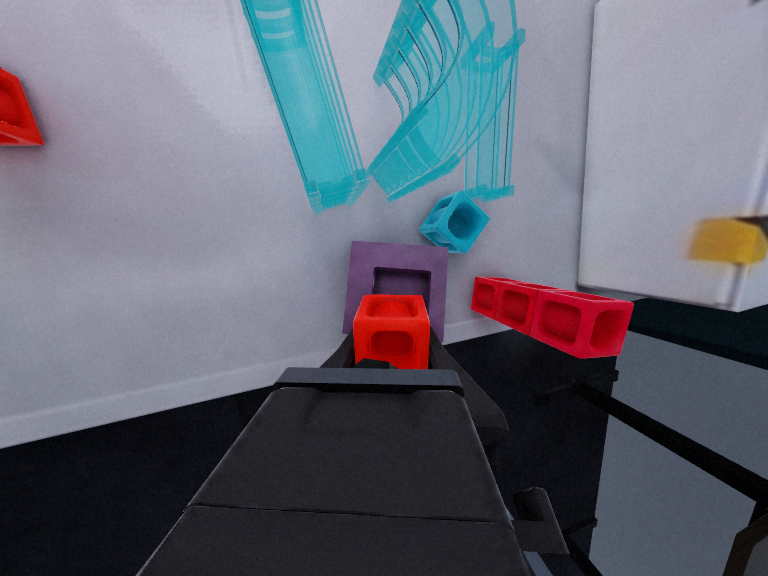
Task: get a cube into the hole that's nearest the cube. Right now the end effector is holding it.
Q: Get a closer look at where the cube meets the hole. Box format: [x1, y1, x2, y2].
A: [270, 210, 490, 430]
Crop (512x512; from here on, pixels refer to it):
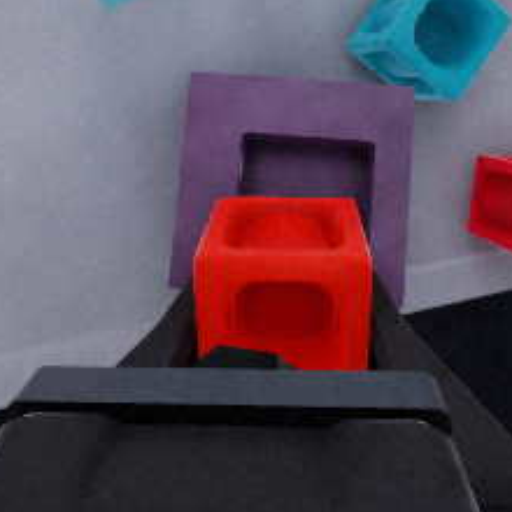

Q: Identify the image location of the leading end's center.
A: (285, 257)

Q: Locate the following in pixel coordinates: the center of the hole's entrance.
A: (303, 203)

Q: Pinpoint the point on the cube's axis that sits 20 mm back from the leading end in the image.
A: (284, 288)

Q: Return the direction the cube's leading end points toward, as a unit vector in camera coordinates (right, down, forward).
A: [0.06, -0.33, 0.94]

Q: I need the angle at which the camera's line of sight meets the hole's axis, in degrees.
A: 4

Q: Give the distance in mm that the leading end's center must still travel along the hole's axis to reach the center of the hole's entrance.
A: Can't tell exactly when looking along the axis: roughly 8 to 28 mm. A side view would settle it.

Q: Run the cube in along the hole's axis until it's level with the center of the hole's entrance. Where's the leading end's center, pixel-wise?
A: (286, 256)

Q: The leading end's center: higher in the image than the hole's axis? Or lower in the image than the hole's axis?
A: lower

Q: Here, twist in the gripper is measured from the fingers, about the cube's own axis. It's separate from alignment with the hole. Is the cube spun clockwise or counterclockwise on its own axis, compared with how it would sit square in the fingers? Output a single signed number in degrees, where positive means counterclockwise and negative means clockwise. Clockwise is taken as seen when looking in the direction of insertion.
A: -1

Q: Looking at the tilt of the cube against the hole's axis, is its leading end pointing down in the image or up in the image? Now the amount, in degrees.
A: 26° up

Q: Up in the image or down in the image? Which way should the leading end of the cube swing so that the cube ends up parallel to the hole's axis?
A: down

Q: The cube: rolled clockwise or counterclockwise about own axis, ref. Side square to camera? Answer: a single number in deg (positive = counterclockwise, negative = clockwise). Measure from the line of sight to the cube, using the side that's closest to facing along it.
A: 3

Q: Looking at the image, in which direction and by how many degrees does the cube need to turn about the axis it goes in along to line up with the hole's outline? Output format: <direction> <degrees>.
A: clockwise 4

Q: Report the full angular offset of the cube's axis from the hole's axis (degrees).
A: 26
